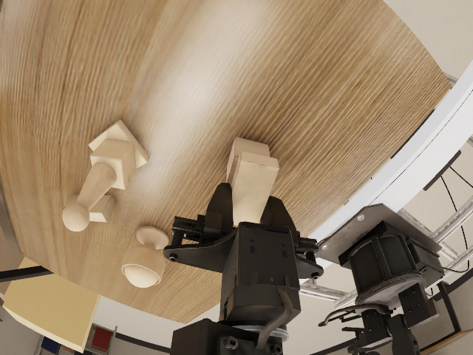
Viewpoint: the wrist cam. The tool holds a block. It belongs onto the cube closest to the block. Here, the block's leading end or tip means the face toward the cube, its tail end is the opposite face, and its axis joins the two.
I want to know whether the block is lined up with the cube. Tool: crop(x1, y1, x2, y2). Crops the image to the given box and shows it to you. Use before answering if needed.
crop(200, 140, 320, 260)
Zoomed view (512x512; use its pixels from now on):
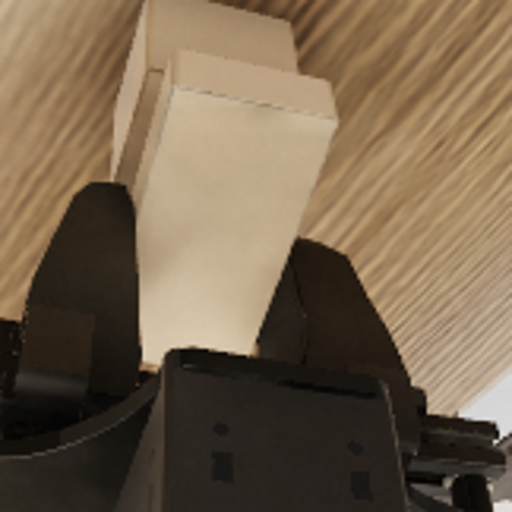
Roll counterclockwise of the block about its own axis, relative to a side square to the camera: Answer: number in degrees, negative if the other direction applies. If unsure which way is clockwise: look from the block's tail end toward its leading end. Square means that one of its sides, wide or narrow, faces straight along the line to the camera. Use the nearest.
-18
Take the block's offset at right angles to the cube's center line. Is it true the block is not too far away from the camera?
No
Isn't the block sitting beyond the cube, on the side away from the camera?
Yes
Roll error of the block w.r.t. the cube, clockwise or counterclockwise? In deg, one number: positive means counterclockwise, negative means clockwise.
1
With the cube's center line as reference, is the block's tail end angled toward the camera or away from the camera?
Toward
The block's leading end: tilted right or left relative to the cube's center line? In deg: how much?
1 deg left
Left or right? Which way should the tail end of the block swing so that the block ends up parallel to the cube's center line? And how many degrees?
1 deg left
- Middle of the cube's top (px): [204, 151]
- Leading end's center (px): [207, 203]
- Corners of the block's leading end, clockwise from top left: [172, 45], [331, 80], [237, 333], [100, 309]
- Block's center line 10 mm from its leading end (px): [209, 235]
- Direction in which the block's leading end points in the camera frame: [0.01, -0.54, 0.84]
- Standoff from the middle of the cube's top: 3.2 mm
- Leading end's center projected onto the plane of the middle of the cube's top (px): [207, 192]
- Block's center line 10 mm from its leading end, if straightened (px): [208, 238]
